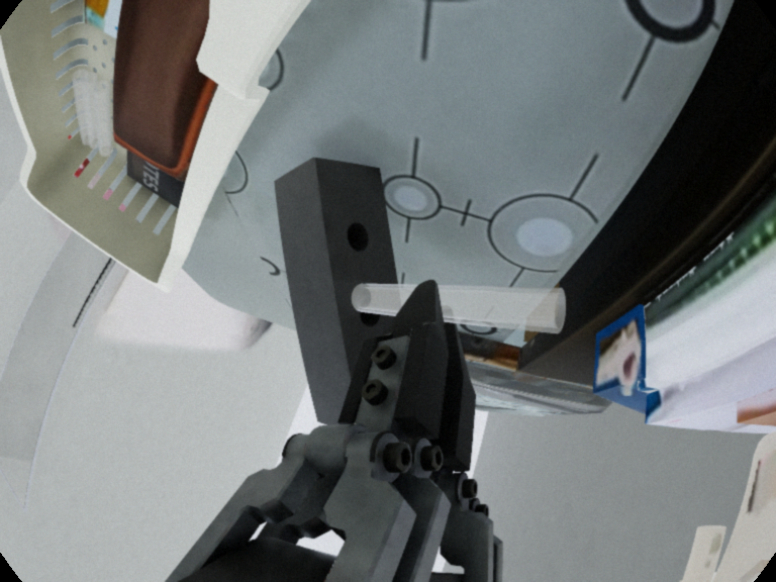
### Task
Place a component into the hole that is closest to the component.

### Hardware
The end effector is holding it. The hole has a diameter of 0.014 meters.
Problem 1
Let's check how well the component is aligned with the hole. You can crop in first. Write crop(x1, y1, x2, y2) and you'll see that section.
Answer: crop(320, 230, 440, 350)
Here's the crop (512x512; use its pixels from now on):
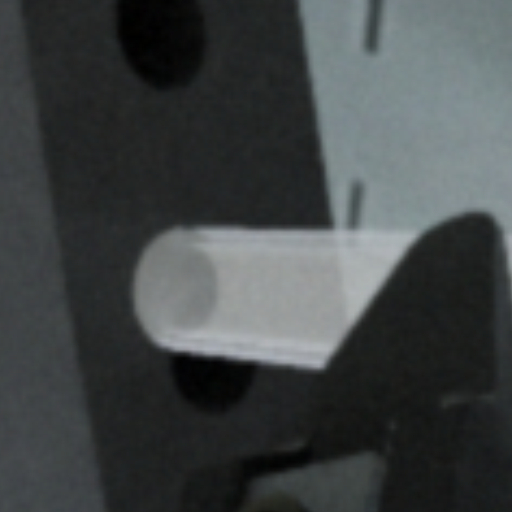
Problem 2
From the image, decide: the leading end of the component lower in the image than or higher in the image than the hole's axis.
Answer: Higher
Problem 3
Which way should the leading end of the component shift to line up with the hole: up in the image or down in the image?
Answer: Down
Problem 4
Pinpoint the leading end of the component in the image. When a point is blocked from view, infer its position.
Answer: (182, 288)
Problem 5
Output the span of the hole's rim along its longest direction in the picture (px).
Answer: 126
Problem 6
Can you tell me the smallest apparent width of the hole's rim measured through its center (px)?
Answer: 86
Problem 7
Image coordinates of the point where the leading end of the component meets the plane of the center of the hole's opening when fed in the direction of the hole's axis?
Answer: (170, 289)
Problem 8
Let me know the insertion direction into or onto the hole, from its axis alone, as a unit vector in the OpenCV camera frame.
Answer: [-0.76, 0.06, 0.64]
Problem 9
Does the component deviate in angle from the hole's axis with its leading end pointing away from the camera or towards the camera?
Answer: Away
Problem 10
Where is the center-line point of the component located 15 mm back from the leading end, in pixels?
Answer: (277, 295)
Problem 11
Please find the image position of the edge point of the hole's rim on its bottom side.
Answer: (217, 415)
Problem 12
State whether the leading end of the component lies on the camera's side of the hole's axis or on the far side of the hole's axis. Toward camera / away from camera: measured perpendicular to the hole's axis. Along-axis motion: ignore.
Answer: Camera's side
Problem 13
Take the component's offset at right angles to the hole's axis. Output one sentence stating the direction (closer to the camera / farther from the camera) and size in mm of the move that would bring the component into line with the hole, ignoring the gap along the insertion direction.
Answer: Move it 6.4 mm farther from the camera.
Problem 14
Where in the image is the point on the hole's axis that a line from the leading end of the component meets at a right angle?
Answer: (226, 351)
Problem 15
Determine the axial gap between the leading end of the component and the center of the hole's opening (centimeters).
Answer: 0.18
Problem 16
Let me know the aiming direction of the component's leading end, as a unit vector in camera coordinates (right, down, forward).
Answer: [-0.68, -0.03, 0.73]
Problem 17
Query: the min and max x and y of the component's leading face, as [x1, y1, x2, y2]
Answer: [133, 228, 228, 349]
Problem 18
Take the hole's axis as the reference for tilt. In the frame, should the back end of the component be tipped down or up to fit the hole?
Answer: up
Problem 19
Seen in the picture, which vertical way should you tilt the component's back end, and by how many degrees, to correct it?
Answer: Up, 5°
